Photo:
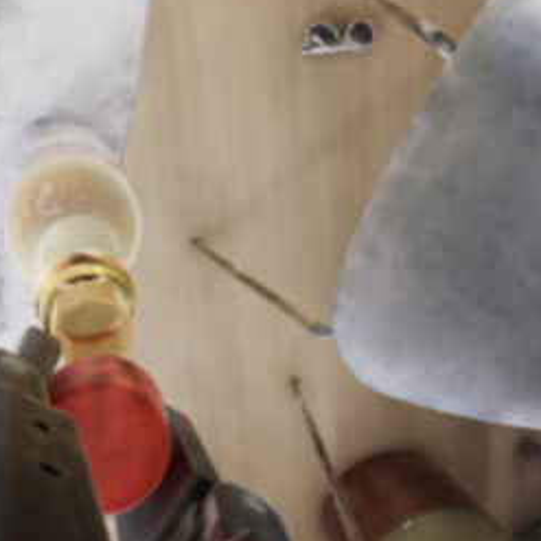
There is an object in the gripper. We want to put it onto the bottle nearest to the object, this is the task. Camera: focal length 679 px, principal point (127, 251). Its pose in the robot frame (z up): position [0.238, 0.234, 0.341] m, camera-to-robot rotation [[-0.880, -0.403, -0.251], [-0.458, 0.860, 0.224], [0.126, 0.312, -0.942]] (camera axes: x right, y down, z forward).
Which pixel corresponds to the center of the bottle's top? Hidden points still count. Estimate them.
(93, 333)
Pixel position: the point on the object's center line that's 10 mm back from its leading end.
(100, 442)
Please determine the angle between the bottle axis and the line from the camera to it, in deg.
25°
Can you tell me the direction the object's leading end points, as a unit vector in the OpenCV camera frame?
[-0.04, -0.21, 0.98]
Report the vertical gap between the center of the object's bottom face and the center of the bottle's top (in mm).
34.0 mm
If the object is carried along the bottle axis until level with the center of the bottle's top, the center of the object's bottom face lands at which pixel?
(87, 337)
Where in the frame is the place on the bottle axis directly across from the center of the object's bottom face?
(107, 411)
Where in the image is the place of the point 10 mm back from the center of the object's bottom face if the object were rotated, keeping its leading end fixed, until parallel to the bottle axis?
(105, 448)
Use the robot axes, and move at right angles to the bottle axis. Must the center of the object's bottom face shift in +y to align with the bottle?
no
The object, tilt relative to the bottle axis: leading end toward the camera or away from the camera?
away
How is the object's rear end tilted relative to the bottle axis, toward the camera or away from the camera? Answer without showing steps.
toward
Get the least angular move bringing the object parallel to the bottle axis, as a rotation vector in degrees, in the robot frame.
[-3, -7, 0]
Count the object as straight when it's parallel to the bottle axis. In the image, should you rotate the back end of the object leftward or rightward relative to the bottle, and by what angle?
Rightward, 4°
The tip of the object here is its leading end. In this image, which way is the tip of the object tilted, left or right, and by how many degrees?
Right, 4 degrees
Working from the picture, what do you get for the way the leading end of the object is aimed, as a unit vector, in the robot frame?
[-0.13, 0.06, -0.99]
